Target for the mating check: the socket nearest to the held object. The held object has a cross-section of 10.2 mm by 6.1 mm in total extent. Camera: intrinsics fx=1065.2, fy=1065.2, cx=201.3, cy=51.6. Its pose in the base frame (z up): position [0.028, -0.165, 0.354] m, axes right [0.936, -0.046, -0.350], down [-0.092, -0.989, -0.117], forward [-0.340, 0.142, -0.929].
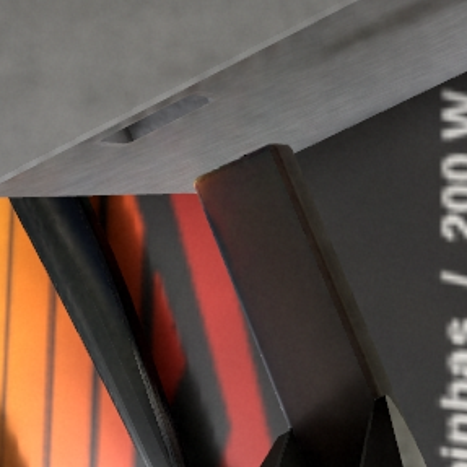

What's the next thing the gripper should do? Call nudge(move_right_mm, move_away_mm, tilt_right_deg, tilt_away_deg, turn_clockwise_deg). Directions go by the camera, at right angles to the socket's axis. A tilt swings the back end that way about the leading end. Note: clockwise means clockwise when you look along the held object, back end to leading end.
nudge(-6.5, 2.8, 1, 0, 2)
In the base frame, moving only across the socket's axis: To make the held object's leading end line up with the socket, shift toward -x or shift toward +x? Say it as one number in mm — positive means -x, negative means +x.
+7
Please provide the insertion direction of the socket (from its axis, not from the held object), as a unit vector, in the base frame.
[-0.36, 0.93, 0.00]
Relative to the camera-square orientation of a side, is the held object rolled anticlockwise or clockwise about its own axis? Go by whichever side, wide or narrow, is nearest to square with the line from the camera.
Anticlockwise
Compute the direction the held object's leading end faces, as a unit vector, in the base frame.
[-0.34, 0.94, 0.00]
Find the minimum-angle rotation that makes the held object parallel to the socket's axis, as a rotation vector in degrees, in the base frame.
[0, 0, 1]
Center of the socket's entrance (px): (158, 120)
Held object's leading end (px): (240, 160)
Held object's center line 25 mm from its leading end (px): (333, 390)
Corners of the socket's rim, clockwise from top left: (97, 141), (191, 93), (216, 99), (127, 143)
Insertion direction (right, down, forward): [-0.38, -0.89, 0.26]
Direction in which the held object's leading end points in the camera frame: [-0.37, -0.90, 0.25]
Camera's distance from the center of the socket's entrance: 11.8 cm
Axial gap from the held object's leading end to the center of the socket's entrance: 8 mm
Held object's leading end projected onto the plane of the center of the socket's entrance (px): (210, 91)
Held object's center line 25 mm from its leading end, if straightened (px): (337, 388)
